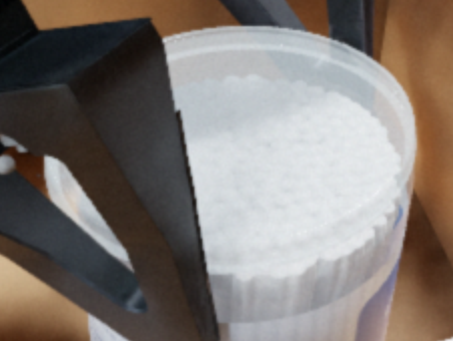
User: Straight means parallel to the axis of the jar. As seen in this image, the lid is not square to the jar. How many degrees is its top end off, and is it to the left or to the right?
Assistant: 4 degrees, to the left
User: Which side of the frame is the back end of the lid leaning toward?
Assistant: Left
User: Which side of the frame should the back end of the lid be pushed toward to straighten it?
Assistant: Right
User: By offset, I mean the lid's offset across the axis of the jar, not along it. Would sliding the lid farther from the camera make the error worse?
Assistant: Yes
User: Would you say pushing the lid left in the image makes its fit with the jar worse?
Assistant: Yes
